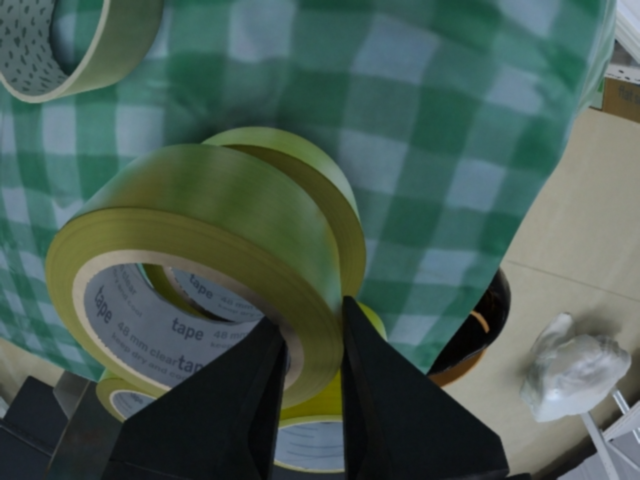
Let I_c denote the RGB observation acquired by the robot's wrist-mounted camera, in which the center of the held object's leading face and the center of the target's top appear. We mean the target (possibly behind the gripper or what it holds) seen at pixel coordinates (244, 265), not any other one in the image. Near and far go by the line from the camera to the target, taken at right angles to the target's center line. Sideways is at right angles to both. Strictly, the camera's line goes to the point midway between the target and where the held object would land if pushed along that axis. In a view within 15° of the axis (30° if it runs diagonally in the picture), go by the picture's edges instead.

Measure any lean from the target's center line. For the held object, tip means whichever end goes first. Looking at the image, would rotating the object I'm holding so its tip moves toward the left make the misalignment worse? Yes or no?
Yes

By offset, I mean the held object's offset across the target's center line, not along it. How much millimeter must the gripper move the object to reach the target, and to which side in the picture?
14.0 mm to the right

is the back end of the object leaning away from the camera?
yes

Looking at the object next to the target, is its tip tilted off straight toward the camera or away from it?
Its tip is tilted off toward the camera.
